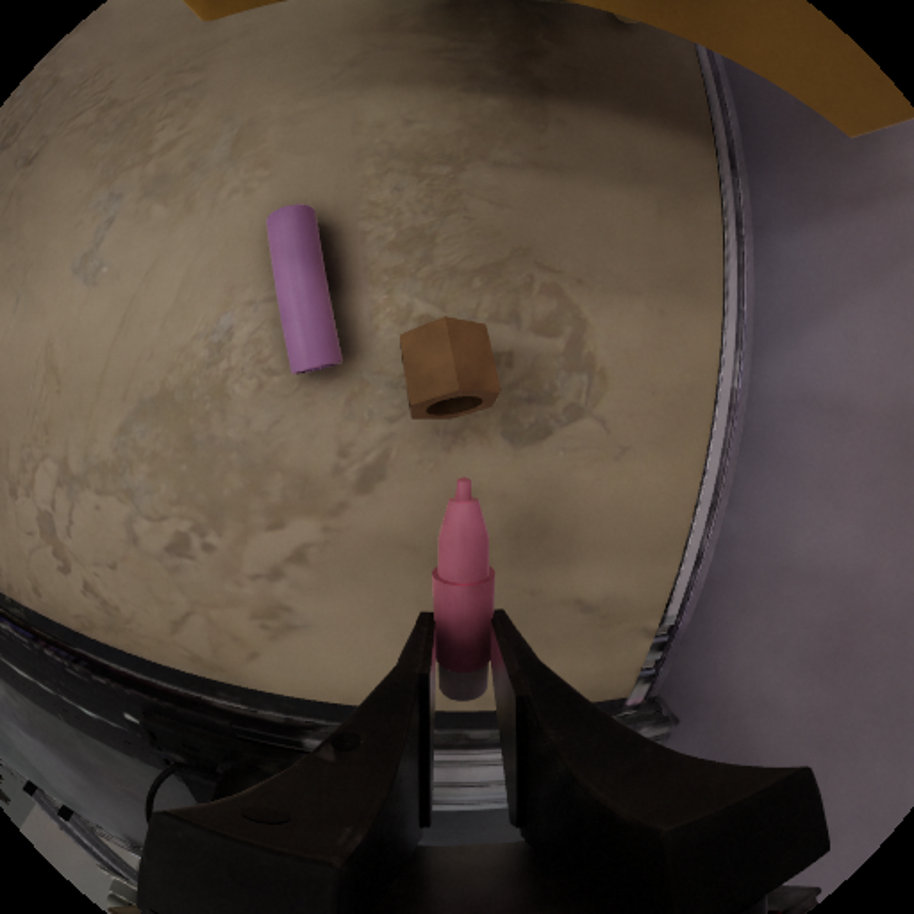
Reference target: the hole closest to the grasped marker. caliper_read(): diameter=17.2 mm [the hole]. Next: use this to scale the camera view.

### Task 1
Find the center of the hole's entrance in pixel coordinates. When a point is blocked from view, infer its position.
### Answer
(454, 406)

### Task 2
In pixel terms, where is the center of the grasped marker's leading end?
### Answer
(463, 476)

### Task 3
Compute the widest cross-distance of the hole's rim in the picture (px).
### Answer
58 px

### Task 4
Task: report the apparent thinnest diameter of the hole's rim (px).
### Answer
16 px

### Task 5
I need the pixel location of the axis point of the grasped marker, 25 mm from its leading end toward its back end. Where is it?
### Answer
(463, 555)

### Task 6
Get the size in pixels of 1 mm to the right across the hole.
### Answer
3.4

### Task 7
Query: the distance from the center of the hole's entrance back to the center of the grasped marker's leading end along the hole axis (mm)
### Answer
21 mm

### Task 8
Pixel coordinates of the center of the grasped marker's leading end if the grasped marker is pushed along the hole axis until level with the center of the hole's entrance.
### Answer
(451, 411)

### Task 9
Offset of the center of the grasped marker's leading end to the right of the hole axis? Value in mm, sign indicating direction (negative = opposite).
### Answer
-1

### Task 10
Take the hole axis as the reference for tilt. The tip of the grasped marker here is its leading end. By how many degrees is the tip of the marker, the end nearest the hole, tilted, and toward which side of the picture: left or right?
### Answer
10° to the right

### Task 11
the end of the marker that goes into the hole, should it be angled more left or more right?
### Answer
left

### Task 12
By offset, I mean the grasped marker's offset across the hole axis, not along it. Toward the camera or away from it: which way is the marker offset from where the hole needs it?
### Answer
Away

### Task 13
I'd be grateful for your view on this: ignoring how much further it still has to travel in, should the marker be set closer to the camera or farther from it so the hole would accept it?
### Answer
closer

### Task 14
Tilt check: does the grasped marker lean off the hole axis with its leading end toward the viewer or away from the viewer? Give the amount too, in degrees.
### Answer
Toward, 15 degrees
